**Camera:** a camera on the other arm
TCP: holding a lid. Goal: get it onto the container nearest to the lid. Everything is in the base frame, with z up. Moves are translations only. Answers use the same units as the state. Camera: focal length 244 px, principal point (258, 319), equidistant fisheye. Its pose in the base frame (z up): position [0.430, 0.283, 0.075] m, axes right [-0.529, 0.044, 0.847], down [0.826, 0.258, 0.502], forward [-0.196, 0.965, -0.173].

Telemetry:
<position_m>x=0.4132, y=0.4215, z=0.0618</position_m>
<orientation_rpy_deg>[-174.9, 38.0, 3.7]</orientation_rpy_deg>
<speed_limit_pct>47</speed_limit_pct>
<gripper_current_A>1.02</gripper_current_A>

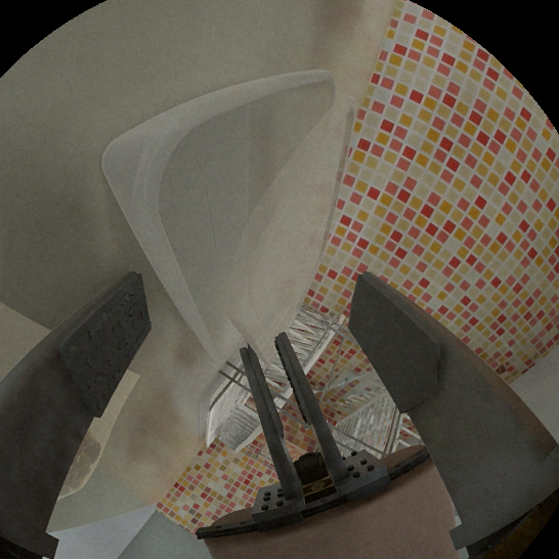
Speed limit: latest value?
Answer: 47%
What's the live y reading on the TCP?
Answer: 0.4215 m
